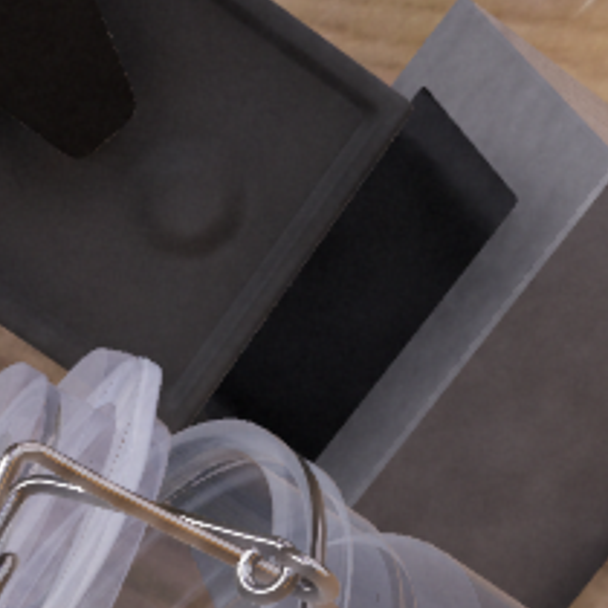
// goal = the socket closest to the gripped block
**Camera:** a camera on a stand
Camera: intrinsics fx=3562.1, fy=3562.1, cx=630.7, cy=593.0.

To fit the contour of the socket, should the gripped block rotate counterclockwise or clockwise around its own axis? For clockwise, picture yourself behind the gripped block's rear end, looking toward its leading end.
Clockwise

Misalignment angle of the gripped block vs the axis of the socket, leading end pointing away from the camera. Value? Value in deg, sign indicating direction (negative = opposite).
-8

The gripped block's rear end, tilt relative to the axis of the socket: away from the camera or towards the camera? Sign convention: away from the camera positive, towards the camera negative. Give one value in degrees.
8

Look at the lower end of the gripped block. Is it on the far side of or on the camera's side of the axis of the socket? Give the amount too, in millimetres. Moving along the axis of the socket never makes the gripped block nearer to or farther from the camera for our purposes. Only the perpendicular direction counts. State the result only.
1 mm to the far side

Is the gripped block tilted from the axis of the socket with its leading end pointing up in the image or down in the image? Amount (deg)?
0°

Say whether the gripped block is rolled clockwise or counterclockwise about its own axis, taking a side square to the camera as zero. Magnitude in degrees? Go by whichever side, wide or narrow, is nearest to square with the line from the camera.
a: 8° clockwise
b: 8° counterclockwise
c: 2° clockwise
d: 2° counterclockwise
c

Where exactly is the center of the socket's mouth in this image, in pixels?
(346, 297)

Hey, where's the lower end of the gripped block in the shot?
(268, 246)

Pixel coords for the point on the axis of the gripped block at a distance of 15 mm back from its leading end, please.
(180, 184)

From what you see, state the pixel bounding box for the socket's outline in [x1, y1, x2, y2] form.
[191, 84, 519, 528]

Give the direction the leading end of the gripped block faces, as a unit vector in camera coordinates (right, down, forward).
[0.78, 0.54, 0.33]

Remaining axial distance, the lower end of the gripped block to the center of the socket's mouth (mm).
13 mm

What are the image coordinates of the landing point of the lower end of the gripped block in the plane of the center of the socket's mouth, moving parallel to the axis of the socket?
(343, 298)

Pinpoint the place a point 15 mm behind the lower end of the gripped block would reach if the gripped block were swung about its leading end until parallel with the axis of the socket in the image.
(183, 187)

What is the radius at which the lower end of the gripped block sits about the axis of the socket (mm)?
1
